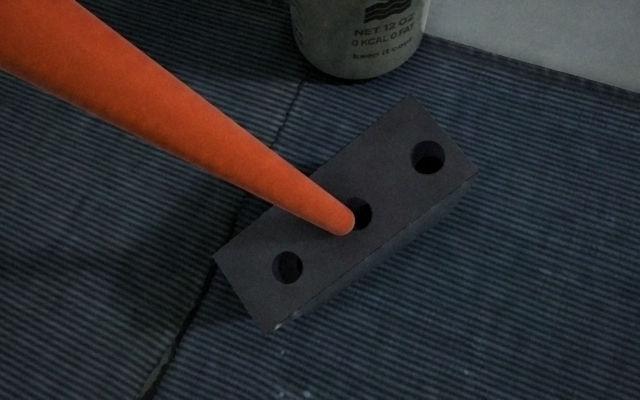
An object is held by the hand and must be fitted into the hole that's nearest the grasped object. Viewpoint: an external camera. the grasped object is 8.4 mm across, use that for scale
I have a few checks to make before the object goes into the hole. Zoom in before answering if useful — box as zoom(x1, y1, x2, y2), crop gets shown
zoom(290, 160, 390, 260)
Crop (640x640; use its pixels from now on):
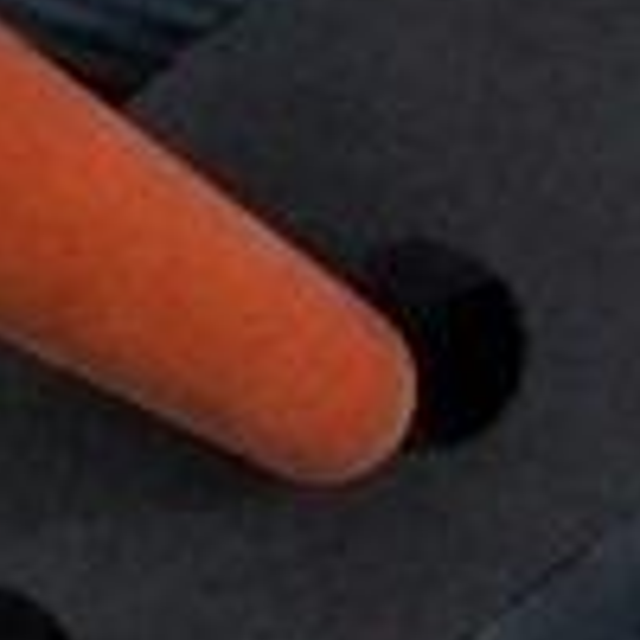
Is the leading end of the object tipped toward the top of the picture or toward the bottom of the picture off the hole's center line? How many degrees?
down, 7°
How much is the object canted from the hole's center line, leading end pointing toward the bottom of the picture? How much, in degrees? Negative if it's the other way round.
7
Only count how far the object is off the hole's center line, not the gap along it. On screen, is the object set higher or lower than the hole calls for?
lower
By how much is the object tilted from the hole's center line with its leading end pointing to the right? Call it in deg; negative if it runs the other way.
3
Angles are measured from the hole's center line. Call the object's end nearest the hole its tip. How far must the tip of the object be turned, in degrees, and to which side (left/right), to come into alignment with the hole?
3 degrees, left
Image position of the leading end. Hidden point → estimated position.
(329,393)
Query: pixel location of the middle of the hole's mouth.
(417,346)
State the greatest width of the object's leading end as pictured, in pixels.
187 px
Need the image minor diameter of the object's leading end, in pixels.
177 px
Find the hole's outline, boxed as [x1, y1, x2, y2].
[312, 239, 524, 454]
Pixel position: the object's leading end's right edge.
(420,391)
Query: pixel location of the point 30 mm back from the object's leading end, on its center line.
(99,250)
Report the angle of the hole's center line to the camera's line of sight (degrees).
11°
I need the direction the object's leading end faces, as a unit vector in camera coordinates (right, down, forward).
[0.31, 0.21, 0.93]
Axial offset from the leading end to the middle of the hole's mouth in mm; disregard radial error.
Unclear from nearly end-on: about 0 to 6 mm. A side view would help.
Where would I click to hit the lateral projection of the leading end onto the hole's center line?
(404,342)
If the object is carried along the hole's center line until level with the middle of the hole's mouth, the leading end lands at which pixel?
(343,395)
